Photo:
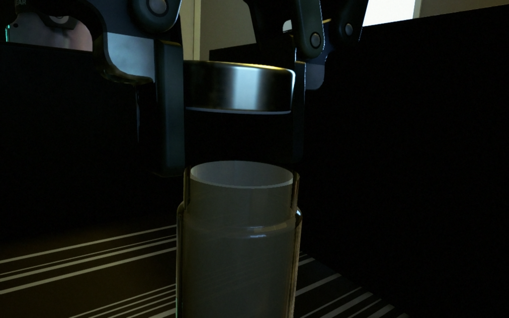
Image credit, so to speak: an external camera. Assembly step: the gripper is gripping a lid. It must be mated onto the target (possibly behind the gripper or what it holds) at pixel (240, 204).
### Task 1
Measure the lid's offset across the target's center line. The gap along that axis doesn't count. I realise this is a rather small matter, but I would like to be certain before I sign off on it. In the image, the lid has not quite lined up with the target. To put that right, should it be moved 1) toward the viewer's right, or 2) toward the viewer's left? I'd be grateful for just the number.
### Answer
1
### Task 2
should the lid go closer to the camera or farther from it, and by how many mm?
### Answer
closer to the camera, 4.7 mm
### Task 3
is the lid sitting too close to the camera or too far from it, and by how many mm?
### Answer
too far from the camera, 4.7 mm
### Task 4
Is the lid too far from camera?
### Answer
Yes
